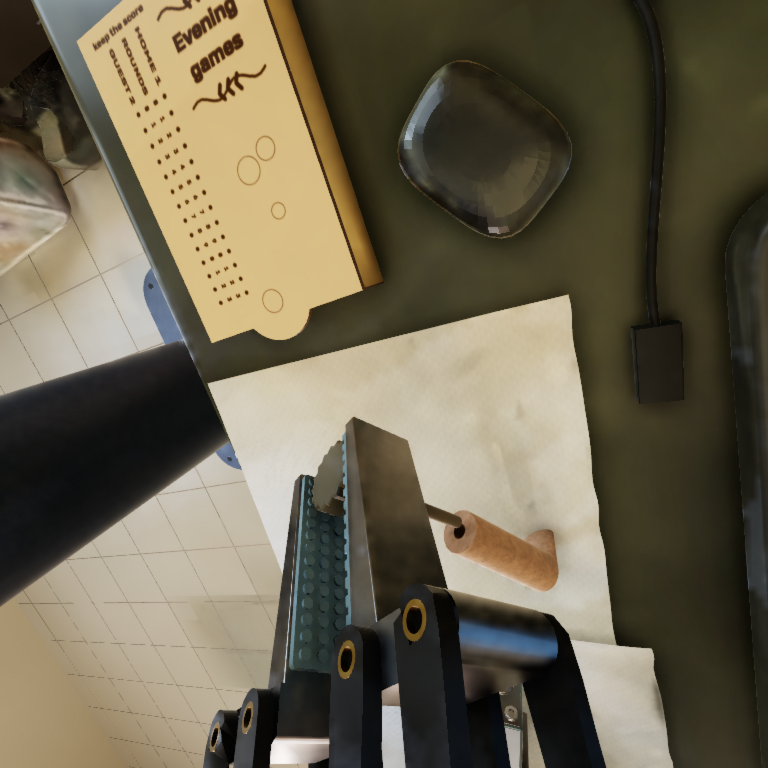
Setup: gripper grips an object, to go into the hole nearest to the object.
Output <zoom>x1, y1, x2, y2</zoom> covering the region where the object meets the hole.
<zoom>410, 470, 510, 570</zoom>
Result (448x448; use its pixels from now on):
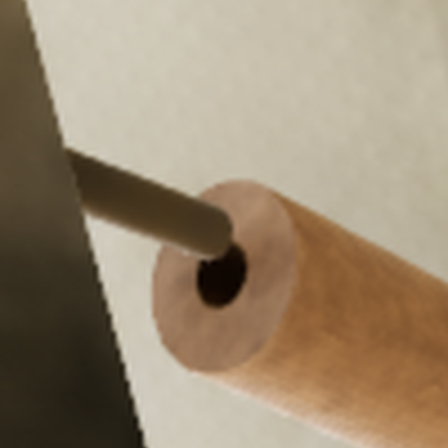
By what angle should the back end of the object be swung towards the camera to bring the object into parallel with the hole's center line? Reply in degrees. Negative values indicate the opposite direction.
2
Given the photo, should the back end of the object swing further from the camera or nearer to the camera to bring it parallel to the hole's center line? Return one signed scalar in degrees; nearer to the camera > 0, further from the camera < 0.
2
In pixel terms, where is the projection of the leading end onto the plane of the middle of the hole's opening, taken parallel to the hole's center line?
(247, 250)
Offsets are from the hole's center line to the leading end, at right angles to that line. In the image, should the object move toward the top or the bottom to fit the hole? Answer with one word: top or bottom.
bottom
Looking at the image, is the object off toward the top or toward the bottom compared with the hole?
It's off toward the top of the image.
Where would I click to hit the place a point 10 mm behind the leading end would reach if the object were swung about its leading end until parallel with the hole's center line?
(138, 195)
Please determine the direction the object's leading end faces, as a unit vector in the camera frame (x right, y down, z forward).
[0.81, 0.42, 0.41]
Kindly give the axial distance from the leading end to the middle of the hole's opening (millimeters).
4.2
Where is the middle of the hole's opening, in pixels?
(221, 274)
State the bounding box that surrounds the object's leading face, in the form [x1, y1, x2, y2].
[197, 207, 235, 262]
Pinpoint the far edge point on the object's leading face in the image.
(199, 226)
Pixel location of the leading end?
(216, 234)
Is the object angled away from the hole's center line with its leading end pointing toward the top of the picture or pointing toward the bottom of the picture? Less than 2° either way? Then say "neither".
up
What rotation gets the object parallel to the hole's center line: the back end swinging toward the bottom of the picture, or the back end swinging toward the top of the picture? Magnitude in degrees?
4° up
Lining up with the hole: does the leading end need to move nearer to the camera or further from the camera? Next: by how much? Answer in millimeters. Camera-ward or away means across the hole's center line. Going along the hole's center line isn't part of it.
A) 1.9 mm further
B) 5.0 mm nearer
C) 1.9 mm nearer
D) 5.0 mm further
A
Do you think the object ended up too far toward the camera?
Yes
